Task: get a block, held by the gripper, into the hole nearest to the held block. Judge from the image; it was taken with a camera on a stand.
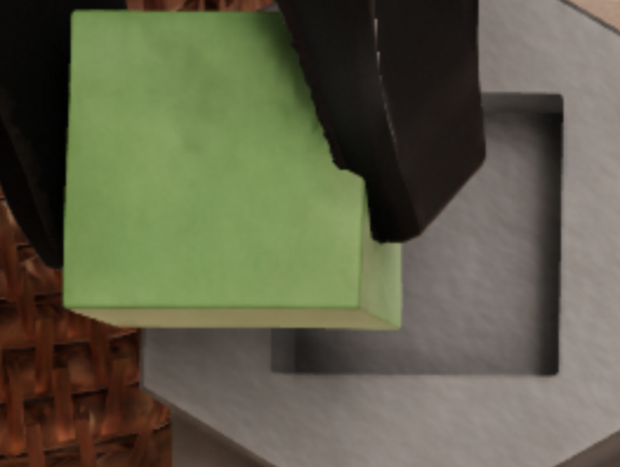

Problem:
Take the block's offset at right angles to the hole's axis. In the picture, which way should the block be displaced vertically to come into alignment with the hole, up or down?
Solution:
Down
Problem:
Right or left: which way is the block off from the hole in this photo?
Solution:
It's off to the left.
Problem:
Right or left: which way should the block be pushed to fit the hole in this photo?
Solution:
It should be pushed to the right.
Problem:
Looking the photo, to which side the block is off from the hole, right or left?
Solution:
Left
